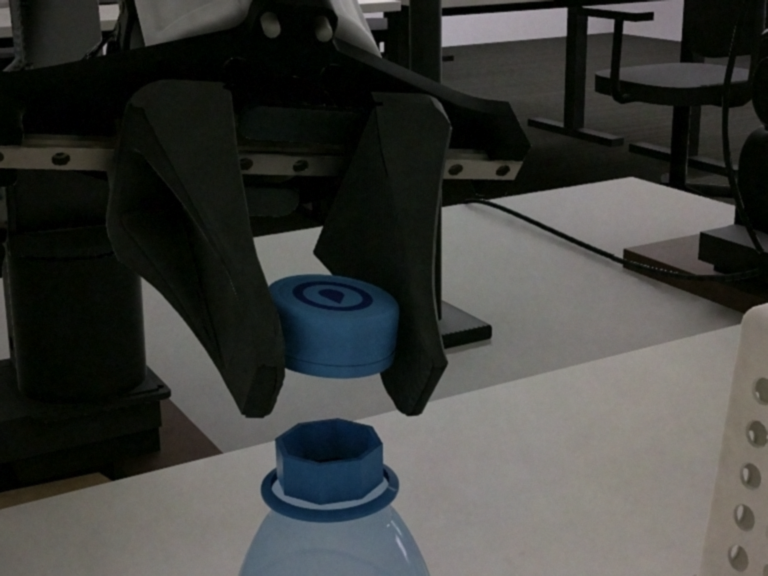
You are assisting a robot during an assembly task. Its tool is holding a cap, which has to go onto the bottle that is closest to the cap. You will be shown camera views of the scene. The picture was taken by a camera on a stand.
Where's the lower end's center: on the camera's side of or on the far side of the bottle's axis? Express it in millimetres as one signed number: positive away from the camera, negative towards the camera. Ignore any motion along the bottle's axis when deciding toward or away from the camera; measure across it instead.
0
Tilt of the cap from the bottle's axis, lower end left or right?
Left
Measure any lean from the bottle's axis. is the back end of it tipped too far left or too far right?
right
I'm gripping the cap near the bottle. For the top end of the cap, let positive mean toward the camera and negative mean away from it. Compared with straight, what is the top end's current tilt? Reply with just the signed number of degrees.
1.9
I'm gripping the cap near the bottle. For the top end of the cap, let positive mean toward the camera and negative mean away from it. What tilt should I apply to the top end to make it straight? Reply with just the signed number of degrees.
-1.9
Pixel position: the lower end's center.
(325, 350)
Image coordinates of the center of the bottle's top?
(329, 441)
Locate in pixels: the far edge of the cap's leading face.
(325, 324)
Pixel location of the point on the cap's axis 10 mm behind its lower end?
(331, 309)
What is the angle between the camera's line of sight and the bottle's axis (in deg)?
64.4
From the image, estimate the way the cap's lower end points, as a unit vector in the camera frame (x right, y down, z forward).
[-0.13, 0.93, 0.33]
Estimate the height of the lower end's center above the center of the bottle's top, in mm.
23
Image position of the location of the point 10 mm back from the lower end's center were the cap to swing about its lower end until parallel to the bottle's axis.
(324, 308)
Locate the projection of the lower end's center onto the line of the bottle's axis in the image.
(326, 350)
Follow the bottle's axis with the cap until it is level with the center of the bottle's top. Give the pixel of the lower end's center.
(328, 440)
